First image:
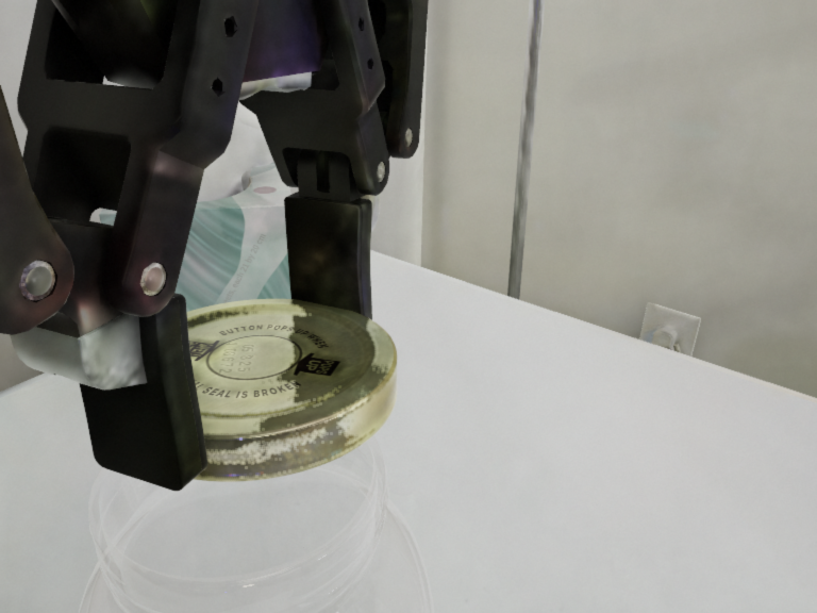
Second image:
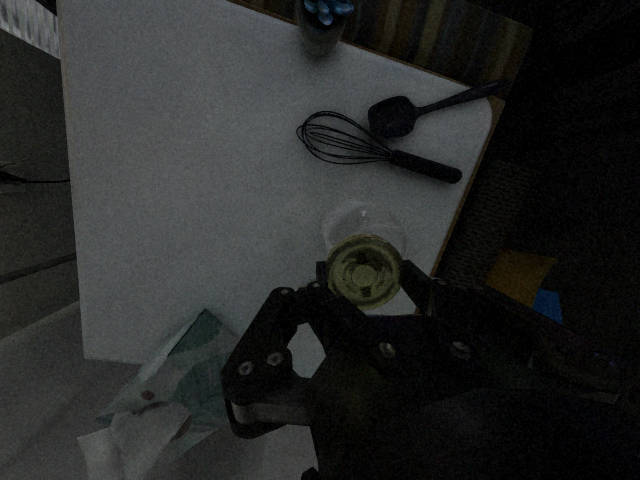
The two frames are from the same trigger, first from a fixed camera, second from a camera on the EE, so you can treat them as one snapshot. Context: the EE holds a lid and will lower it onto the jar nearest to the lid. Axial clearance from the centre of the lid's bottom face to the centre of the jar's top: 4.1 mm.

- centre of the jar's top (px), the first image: [241, 467]
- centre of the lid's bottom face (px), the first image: [259, 393]
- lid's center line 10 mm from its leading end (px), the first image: [256, 356]
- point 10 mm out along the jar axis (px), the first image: [236, 430]
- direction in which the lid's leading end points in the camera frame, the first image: [-0.02, 0.91, 0.41]
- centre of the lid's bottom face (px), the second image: [361, 270]
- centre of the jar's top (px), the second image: [382, 258]
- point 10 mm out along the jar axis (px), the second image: [386, 262]
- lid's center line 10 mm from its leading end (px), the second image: [363, 275]
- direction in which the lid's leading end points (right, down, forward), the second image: [-0.01, -0.29, 0.96]
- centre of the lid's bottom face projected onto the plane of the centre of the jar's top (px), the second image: [359, 268]
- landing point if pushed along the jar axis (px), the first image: [261, 407]
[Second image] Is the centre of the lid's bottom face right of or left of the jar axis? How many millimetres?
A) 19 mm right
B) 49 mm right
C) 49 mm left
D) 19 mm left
D
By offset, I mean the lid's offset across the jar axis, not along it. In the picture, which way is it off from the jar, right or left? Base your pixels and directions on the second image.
left
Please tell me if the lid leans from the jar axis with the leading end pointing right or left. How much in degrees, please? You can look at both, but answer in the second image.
4° right
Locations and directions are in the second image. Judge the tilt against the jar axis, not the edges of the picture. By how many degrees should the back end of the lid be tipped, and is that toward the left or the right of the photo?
4°, toward the right.
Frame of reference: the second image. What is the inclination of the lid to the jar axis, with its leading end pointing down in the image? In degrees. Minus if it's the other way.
-2
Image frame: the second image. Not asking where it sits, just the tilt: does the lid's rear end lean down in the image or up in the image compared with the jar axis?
down
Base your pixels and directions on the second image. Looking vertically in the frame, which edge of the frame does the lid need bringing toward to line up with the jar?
The top edge
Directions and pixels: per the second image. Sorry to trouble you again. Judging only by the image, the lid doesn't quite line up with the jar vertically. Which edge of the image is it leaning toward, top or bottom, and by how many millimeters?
Bottom, 9 mm
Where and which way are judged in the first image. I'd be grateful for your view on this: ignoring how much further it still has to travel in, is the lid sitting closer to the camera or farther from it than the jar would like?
farther
